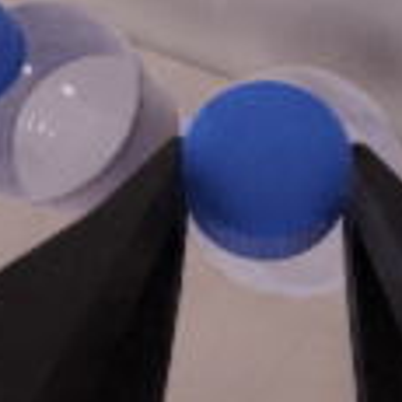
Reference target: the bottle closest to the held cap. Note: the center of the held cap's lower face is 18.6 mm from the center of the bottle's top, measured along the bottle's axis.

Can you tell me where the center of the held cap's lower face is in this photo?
(265, 180)

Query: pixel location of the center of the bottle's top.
(269, 132)

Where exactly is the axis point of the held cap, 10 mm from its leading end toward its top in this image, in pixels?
(266, 158)

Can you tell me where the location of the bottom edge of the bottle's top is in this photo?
(270, 192)

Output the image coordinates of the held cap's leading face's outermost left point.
(184, 179)

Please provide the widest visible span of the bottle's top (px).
119 px

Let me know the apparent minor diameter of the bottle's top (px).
114 px

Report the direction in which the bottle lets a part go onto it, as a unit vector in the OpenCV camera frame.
[0.13, 0.28, 0.95]

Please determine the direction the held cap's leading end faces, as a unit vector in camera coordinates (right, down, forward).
[0.00, 0.47, 0.88]

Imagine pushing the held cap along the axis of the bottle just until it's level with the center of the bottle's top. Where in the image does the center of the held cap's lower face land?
(275, 196)

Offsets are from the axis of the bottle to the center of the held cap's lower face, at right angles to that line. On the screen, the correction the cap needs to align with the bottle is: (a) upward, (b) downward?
(a) upward

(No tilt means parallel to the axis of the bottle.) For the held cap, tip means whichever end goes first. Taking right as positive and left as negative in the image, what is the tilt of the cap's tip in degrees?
-7°

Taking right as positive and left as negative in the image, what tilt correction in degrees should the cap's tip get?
7°

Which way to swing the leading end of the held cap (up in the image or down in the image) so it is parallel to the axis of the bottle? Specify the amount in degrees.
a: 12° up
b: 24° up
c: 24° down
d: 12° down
a
